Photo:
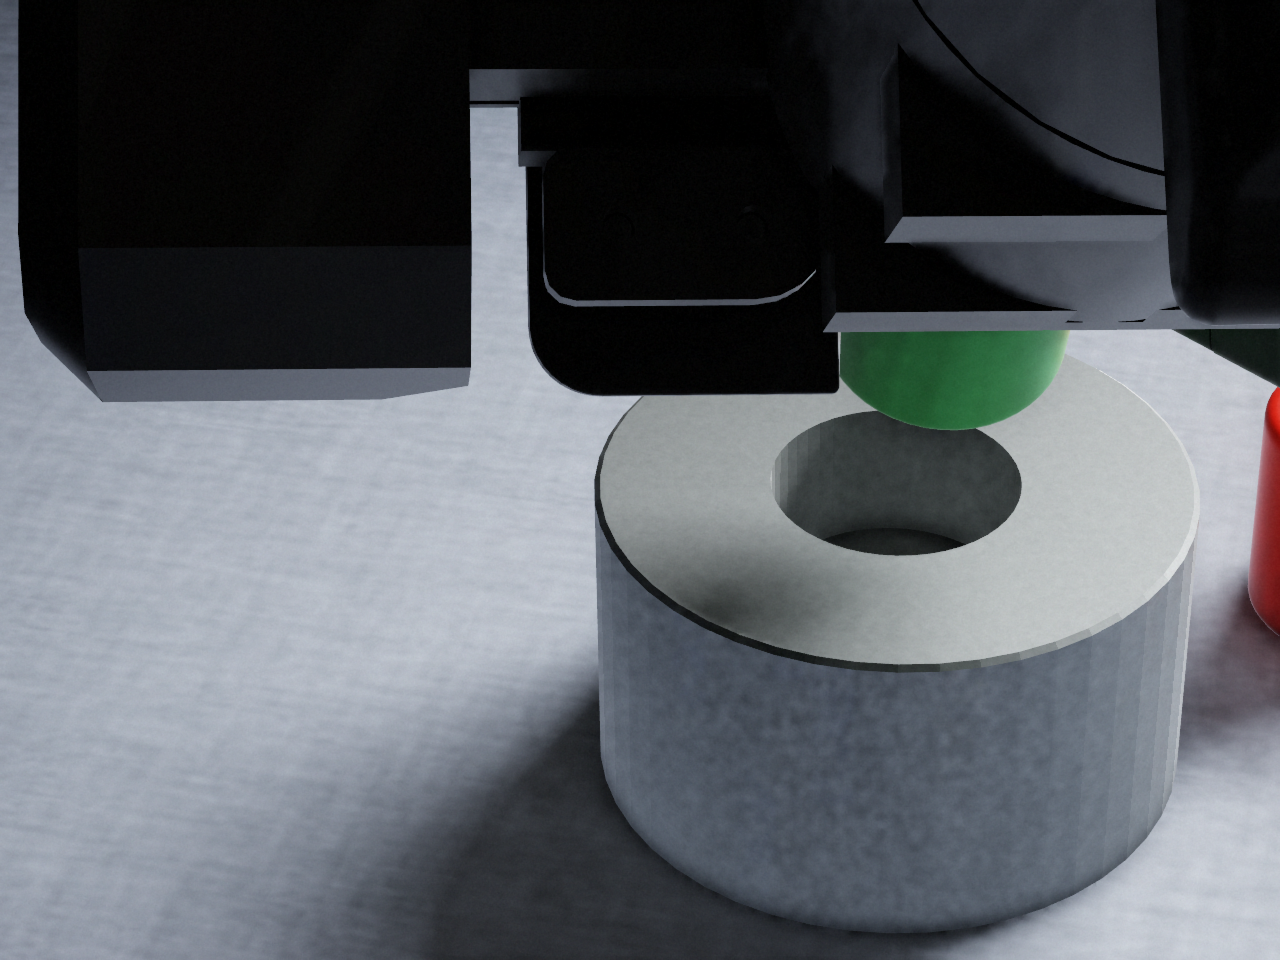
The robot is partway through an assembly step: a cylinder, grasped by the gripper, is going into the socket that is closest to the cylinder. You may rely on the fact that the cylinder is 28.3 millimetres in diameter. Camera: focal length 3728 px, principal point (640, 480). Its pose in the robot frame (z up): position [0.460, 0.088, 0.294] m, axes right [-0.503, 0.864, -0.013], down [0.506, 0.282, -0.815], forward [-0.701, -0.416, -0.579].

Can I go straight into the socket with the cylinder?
No. Tilt the cylinder's top 5 degrees left and 22 degrees away from the camera, pivoting on its lower end. Move the cylinder 5 mm left and 1 mm towards the camera. Then guide it straight in.
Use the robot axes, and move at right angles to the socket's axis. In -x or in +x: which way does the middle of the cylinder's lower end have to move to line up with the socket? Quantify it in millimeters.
+x, 3 mm
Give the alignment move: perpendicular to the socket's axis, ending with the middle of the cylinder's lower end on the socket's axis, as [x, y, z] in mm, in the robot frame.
[3.3, -3.7, 0.0]
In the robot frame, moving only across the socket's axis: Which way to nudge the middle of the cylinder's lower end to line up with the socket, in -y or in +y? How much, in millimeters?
-y, 4 mm
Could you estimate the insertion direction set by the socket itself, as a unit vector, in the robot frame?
[0.00, 0.00, -1.00]
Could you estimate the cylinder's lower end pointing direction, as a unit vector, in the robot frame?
[-0.30, -0.23, -0.92]
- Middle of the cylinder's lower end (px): (942, 331)
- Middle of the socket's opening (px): (895, 480)
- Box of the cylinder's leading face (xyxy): [818, 232, 1065, 435]
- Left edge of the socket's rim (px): (770, 476)
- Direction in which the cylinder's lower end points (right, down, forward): [-0.04, 0.54, 0.84]
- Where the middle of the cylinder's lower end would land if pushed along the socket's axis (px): (936, 475)
